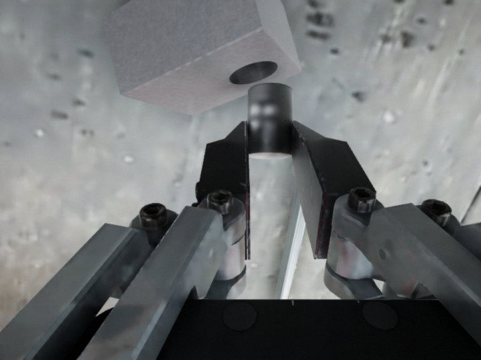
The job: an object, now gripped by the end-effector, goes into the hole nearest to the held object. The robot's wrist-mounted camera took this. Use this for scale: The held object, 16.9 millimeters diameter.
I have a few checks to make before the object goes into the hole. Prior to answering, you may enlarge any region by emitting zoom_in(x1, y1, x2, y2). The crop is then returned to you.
zoom_in(180, 10, 360, 190)
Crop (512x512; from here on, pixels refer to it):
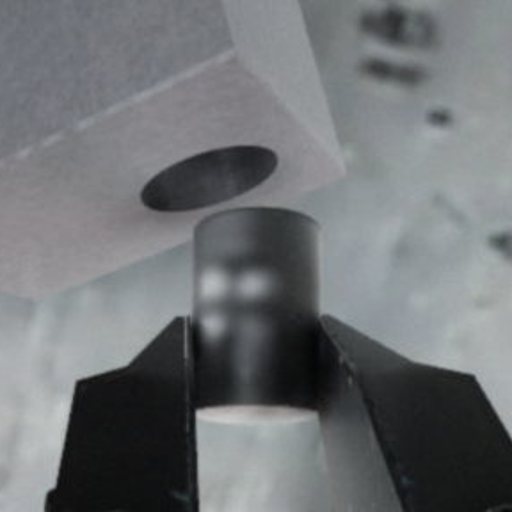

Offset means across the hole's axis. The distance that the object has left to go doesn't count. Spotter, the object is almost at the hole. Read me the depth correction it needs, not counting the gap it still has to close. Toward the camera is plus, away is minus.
+2 mm

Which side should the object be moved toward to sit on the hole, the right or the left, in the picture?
left

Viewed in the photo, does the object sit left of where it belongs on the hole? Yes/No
No

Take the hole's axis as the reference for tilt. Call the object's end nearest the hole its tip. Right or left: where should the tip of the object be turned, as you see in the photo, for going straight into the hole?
left

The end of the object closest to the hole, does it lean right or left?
It leans right.
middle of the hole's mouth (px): (209, 180)
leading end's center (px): (257, 227)
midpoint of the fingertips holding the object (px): (250, 333)
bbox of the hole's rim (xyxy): [140, 145, 277, 211]
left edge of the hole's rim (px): (141, 201)
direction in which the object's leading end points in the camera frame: [0.02, -1.00, 0.07]
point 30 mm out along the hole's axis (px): (268, 398)
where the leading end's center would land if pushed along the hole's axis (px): (243, 176)
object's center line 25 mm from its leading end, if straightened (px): (306, 408)
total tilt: 15.5°
